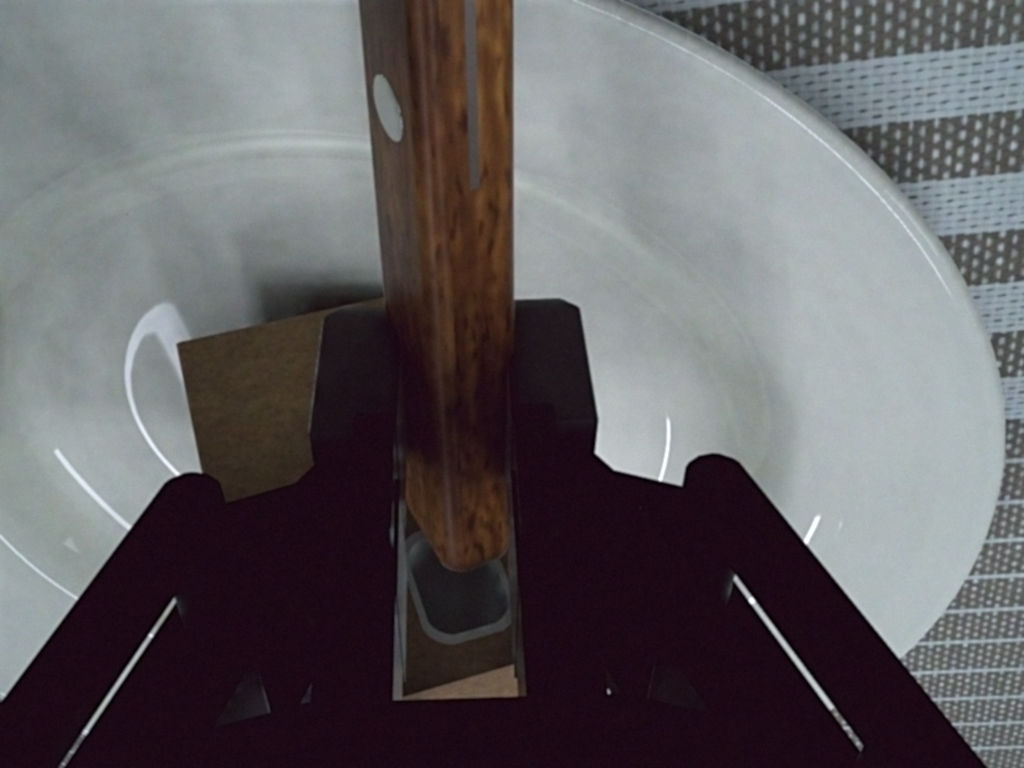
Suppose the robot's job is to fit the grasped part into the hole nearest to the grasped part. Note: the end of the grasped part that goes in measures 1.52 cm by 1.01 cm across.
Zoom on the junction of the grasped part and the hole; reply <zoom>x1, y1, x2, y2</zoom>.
<zoom>180, 140, 740, 700</zoom>
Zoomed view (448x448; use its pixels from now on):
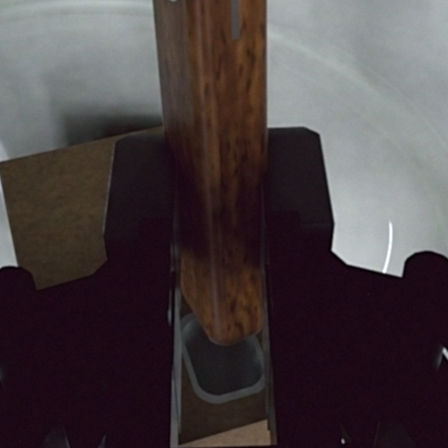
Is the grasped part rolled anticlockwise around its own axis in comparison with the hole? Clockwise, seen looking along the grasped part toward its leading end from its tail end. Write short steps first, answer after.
Across its leading end, its midline runs from (198, 322) to (245, 302)
Matched to the hole, that would run from (196, 319) to (247, 306)
So it's rolled about 10° anticlockwise
So: Yes
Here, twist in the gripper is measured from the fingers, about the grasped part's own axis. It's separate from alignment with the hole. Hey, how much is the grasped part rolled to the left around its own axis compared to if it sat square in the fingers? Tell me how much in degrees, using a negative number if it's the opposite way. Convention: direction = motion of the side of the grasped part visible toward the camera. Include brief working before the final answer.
Across its leading end, its midline runs from (198, 322) to (245, 302)
Square in the fingers, that would run from (195, 313) to (248, 311)
So it's rolled about 25° to the right
So: -25
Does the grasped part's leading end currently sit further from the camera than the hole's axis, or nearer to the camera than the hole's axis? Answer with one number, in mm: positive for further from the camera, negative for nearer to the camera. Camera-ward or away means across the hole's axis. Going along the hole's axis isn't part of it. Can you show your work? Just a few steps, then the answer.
Leading end at (222, 312), hole at (221, 351)
Gap along the axis ≈ 13.4 mm
Pushed straight in, it lands at (224, 361)
Its miss has a component of 9.8 px nearer to the camera
Scale that way ≈ 5.01 px/mm
Offset = 9.8 / 5.01 = 2.0 mm
So: -2.0
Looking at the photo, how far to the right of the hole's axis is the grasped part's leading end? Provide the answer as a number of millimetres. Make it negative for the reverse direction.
0.4
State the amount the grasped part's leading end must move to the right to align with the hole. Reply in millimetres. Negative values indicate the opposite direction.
-0.4
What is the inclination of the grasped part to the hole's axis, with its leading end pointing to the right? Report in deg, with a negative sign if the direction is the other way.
0
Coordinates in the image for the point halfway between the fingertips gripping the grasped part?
(218, 154)
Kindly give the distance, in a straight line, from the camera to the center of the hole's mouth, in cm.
16.3 cm
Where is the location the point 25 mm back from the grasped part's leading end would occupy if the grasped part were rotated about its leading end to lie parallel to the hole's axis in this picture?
(216, 203)
